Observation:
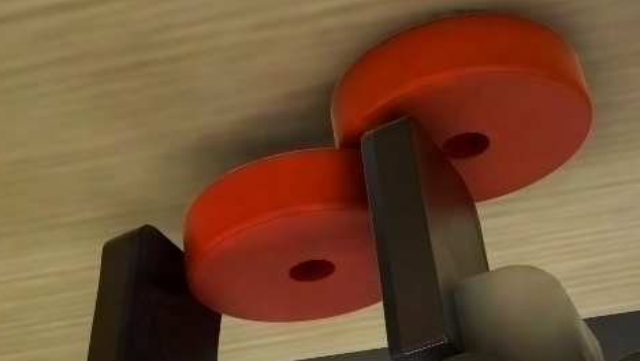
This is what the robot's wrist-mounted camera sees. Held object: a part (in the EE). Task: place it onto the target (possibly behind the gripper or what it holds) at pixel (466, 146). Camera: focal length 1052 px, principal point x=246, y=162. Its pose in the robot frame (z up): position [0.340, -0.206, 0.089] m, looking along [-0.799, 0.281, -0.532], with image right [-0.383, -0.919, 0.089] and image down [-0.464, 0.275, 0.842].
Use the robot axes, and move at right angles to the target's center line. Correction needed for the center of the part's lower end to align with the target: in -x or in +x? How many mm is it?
+x, 3 mm

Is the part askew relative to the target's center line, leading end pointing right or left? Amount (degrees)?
left, 2 degrees

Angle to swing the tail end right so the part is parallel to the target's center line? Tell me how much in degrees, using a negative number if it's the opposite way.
-2

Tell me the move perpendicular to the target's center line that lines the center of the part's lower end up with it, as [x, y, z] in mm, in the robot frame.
[3.5, -26.3, 0.0]

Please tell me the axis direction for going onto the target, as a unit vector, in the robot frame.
[0.00, 0.00, -1.00]

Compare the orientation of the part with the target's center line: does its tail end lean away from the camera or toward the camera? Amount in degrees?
toward, 1 degree

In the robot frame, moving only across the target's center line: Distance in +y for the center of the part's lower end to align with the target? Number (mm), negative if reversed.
-26

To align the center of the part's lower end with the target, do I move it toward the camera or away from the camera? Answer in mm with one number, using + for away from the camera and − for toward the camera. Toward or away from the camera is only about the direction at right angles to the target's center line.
-8

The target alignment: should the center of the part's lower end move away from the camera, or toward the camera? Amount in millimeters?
toward, 8 mm
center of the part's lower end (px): x=302, y=213
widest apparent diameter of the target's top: 261 px
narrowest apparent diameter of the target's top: 132 px
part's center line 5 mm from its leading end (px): x=307, y=242
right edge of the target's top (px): x=597, y=122
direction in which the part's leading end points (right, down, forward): [-0.11, -0.83, 0.54]
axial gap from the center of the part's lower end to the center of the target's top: 1 mm
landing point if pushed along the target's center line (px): x=301, y=205
